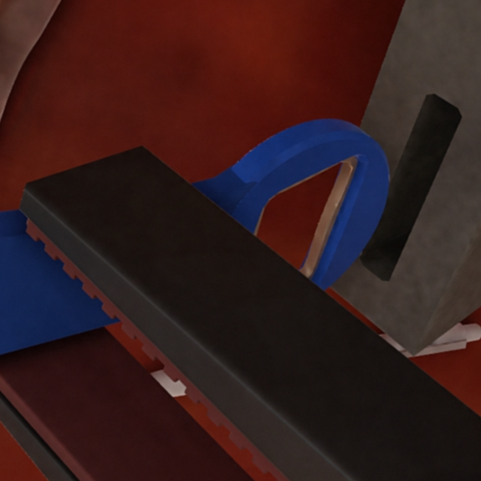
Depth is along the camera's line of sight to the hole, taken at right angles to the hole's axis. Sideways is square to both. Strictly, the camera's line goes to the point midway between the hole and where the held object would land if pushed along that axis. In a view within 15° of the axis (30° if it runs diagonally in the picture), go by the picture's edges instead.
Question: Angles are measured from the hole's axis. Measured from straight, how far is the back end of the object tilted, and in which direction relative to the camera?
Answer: 3°, away from the camera
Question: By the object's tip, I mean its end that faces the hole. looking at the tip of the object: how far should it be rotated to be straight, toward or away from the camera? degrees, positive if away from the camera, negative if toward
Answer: +3°
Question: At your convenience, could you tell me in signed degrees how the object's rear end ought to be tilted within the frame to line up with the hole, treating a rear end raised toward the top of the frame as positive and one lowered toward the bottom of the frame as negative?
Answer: -9°
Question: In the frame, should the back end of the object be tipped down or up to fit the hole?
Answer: down
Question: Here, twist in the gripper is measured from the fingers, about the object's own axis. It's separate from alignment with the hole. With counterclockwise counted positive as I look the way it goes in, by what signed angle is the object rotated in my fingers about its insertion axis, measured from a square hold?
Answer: 8°
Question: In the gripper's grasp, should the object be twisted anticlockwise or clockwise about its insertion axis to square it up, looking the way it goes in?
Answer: Clockwise
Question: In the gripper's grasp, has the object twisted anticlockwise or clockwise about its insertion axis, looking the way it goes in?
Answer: Anticlockwise
